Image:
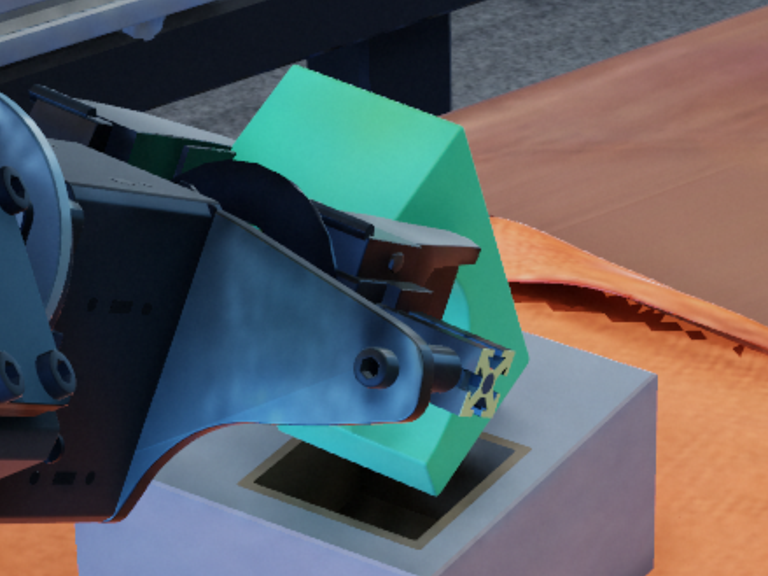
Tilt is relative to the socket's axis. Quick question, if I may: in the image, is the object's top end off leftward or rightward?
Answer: It is off 10° leftward.
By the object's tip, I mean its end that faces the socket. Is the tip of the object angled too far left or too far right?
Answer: Too far right
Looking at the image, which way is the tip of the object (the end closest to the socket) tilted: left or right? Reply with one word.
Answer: right
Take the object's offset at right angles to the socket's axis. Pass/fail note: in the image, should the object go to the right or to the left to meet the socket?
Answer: To the left
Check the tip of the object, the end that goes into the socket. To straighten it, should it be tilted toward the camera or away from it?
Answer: Toward the camera
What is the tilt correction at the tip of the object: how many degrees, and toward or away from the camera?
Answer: 22° toward the camera
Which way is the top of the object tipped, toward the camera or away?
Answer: toward
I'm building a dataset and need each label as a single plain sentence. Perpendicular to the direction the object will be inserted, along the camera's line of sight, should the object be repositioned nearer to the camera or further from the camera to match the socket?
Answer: It should be repositioned nearer to the camera.
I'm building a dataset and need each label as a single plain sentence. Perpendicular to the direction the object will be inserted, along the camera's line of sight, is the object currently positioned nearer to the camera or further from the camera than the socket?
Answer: It is positioned further from the camera.
